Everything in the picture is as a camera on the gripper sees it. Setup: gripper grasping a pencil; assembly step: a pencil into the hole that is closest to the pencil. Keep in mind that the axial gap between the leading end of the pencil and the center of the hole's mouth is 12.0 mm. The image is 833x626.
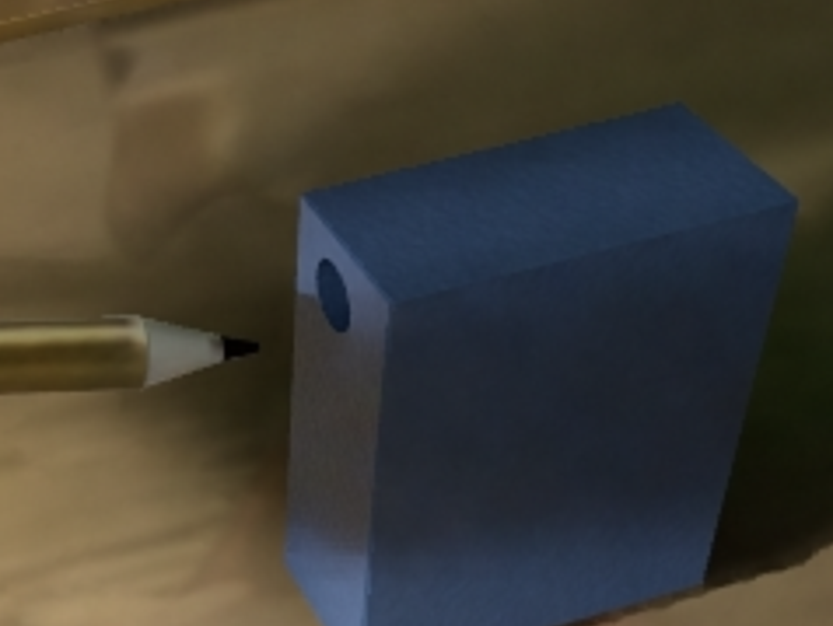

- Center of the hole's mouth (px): (333, 296)
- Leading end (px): (261, 347)
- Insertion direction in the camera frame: [0.96, -0.23, 0.17]
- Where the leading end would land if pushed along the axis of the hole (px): (354, 323)
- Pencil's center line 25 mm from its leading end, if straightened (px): (59, 398)

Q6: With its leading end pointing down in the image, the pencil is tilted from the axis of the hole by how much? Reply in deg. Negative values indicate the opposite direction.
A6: 11.7

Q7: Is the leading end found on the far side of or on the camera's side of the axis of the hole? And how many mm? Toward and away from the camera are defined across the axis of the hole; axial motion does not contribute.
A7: Camera's side, 4 mm
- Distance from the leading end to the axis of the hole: 6 mm
